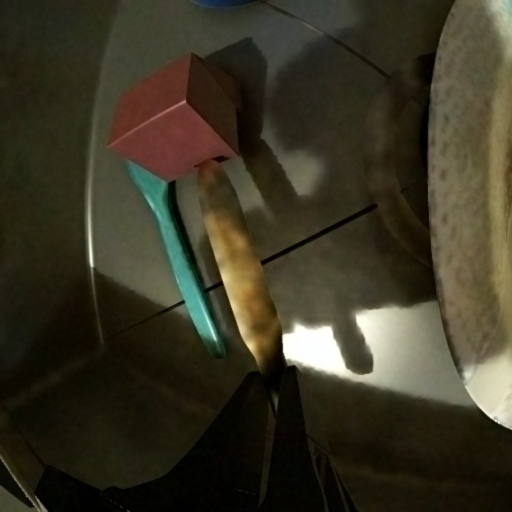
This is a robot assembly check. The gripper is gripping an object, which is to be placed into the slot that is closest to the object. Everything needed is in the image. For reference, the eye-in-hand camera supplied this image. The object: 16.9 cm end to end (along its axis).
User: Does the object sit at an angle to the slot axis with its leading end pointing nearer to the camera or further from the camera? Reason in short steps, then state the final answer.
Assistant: If it were straight, the object would be seen about 55° from end-on
It's seen about 62° from end-on
Its rear end leans 62 - 55 = 7° further from the camera, so its leading end points nearer to the camera
Final answer: Nearer

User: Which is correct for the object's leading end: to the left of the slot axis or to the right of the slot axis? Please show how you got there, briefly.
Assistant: Leading end at (205, 160), slot at (208, 161)
Gap along the axis ≈ 1.1 mm
Pushed straight in, it lands at (205, 158)
Its miss has a component of 2.9 px to the left
Scale that way ≈ 2.23 px/mm
Offset = 2.9 / 2.23 = 1.3 mm
Final answer: Left

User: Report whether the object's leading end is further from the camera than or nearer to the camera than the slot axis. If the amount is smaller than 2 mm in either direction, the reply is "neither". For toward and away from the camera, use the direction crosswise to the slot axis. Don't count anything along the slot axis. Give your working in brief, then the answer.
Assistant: Leading end at (205, 160), slot at (208, 161)
Gap along the axis ≈ 1.1 mm
Pushed straight in, it lands at (205, 158)
Its miss has a component of 3.6 px nearer to the camera
Scale that way ≈ 1.25 px/mm
Offset = 3.6 / 1.25 = 2.9 mm
Final answer: Nearer

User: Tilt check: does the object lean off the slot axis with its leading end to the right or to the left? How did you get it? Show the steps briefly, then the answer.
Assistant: Leading end at (205, 160)
50 mm back along its center line: (238, 269)
If it were straight, that would be at (208, 272)
The difference has a component of 31.0 px to the right
At about 2.58 px/mm, that's 31.0 / 2.58 = 12.0 mm
Its rear end leans asin(12.0 / 50) = 14° that way, so its leading end points to the left
Final answer: Left
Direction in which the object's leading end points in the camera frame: [-0.31, -0.95, 0.09]
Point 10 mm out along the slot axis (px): (208, 180)
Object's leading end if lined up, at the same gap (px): (208, 163)
